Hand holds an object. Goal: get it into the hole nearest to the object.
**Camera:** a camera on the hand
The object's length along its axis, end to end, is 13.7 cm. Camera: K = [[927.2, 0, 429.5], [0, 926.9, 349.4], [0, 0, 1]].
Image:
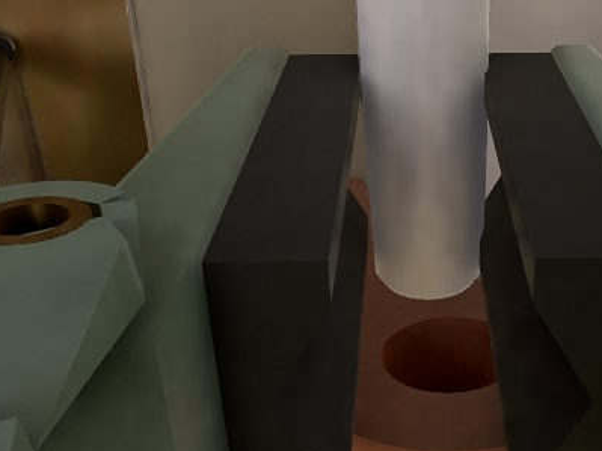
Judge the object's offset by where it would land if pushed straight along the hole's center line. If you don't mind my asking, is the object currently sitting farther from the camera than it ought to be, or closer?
closer
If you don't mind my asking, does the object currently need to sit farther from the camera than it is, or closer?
farther
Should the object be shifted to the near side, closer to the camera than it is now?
No
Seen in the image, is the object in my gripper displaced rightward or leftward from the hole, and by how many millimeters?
Leftward, 2.3 mm
